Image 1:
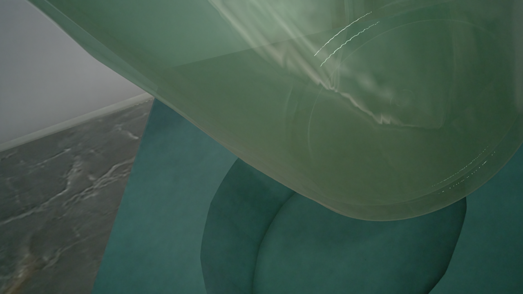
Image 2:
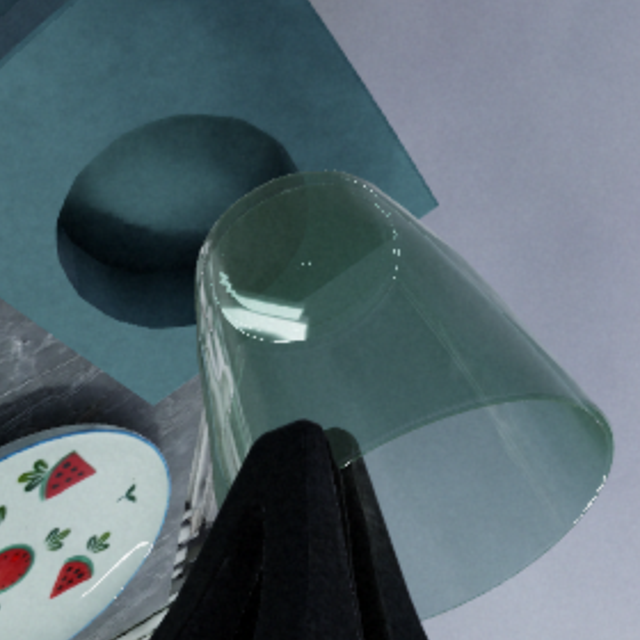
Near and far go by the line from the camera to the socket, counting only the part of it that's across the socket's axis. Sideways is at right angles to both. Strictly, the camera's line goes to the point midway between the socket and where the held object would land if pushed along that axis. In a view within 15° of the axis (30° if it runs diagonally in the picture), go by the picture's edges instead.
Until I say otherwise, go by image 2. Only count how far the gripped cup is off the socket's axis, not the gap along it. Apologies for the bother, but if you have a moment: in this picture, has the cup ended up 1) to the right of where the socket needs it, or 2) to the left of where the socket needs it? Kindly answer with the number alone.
1

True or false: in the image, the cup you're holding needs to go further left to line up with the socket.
True

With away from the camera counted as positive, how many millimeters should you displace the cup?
-17.7 mm

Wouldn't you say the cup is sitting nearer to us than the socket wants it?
No

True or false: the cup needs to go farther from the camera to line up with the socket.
False
